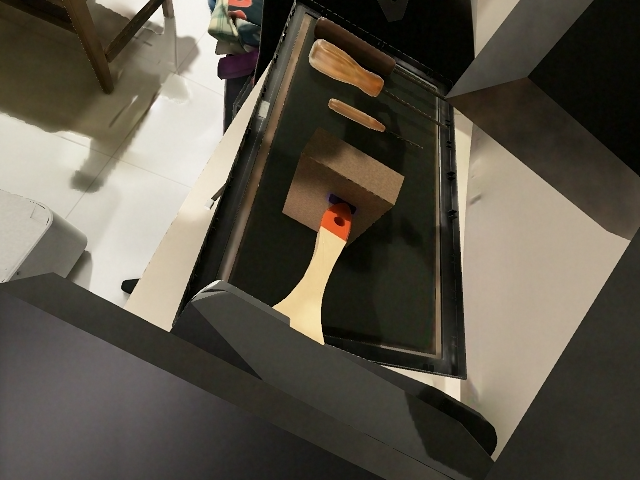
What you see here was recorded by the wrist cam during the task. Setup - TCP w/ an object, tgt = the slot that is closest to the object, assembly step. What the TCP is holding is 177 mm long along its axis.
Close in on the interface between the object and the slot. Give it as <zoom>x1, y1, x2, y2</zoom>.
<zoom>260, 150, 410, 300</zoom>
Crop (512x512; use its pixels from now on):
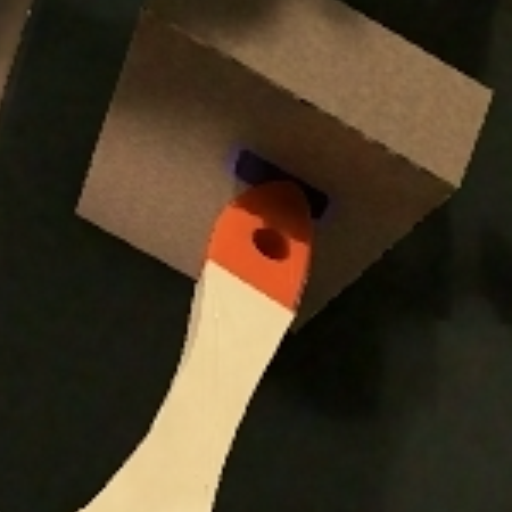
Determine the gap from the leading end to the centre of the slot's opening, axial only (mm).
0.8 mm
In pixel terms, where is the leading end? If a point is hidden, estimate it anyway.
(290, 192)
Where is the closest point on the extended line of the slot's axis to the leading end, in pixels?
(279, 188)
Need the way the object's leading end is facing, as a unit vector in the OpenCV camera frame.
[0.36, -0.69, 0.63]
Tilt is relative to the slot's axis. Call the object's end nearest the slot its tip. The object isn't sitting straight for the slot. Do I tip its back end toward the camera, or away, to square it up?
Away
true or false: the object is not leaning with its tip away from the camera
false
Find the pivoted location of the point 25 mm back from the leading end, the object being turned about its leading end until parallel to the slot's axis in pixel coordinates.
(249, 278)
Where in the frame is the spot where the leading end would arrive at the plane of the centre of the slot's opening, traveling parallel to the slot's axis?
(291, 190)
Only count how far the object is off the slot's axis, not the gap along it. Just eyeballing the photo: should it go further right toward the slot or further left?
It should go further left.
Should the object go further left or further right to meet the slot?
left
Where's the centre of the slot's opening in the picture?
(280, 186)
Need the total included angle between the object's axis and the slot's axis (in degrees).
13°
